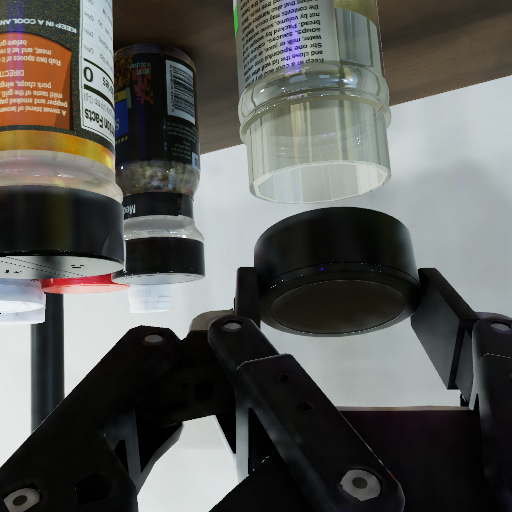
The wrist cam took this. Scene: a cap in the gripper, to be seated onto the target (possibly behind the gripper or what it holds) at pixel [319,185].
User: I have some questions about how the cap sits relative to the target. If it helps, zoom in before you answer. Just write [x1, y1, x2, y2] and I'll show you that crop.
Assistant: [180, 120, 490, 430]
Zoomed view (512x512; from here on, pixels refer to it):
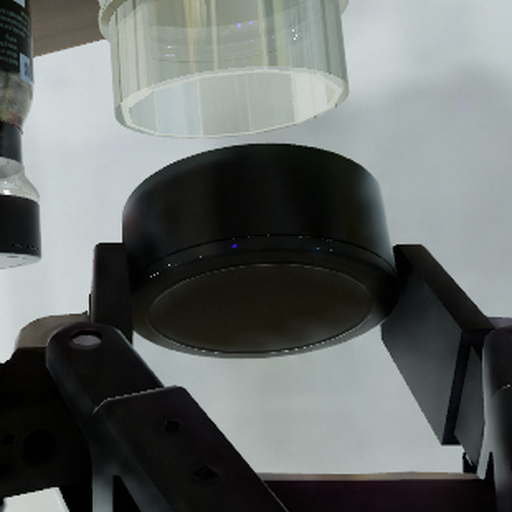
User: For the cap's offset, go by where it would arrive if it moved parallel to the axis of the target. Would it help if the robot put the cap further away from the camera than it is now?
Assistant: Yes
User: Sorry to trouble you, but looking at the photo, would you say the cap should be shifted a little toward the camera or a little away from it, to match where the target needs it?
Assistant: away
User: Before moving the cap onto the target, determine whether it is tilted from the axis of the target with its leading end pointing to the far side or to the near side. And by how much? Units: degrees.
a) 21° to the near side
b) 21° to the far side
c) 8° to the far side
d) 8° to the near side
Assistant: b
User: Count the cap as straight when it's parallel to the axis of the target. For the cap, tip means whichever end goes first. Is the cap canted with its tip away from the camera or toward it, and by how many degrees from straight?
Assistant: Tip away from the camera, 21°
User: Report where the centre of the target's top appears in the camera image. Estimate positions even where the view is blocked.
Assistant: (230, 107)
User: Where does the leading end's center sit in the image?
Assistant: (250, 216)
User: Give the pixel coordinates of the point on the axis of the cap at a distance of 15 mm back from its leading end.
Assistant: (255, 280)
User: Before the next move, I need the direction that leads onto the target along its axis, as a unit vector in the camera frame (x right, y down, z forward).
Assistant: [-0.06, -0.98, 0.16]
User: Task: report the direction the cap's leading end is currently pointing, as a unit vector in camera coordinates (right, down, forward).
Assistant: [0.00, -0.87, 0.49]
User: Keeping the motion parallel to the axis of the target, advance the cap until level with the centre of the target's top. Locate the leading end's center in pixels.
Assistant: (240, 104)
